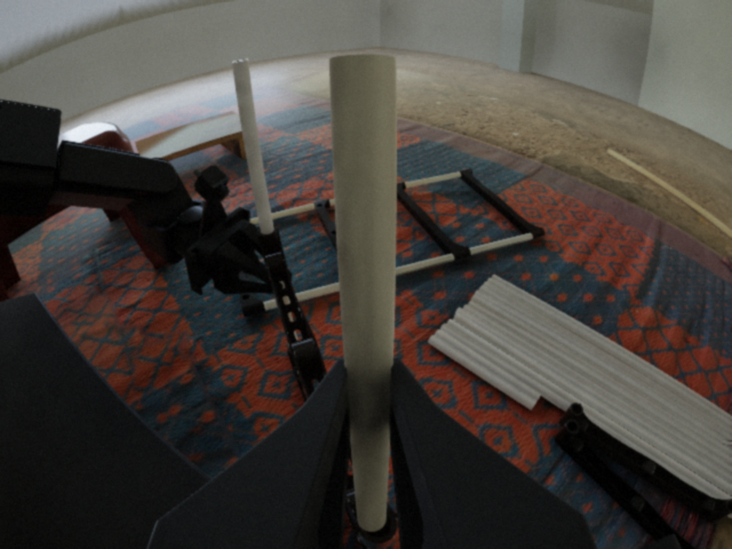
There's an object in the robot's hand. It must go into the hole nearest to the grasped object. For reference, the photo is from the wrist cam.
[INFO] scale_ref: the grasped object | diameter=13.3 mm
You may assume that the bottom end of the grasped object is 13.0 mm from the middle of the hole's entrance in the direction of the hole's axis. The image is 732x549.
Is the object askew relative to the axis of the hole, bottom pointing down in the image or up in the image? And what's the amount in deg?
down, 13°
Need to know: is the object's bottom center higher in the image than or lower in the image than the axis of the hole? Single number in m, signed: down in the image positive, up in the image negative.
-0.001
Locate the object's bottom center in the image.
(371, 519)
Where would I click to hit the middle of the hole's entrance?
(378, 525)
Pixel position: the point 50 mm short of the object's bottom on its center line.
(370, 464)
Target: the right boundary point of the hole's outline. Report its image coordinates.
(392, 524)
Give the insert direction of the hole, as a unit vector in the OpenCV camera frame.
[0.02, 0.77, 0.64]
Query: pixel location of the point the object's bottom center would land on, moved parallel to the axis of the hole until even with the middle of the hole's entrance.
(371, 524)
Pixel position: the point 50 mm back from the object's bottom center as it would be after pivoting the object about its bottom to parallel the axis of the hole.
(370, 491)
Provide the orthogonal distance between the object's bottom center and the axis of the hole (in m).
0.003 m
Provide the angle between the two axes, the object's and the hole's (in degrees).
13°
